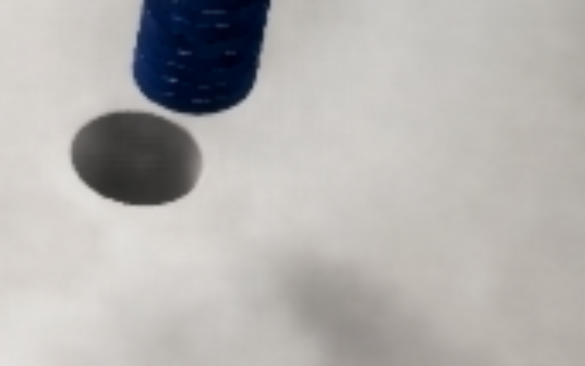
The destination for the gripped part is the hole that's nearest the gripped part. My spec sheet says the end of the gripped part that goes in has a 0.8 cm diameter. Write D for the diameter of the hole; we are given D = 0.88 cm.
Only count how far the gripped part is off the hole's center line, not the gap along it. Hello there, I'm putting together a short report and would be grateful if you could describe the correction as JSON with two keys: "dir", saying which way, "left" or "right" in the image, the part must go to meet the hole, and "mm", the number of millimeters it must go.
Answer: {"dir": "left", "mm": 2.8}

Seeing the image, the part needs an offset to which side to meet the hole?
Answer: The left

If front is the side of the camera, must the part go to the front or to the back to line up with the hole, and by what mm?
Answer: To the back, 2.5 mm.

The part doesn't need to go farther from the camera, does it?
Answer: Yes, it does.

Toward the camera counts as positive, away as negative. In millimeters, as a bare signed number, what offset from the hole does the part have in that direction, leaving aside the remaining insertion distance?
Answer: 2.5
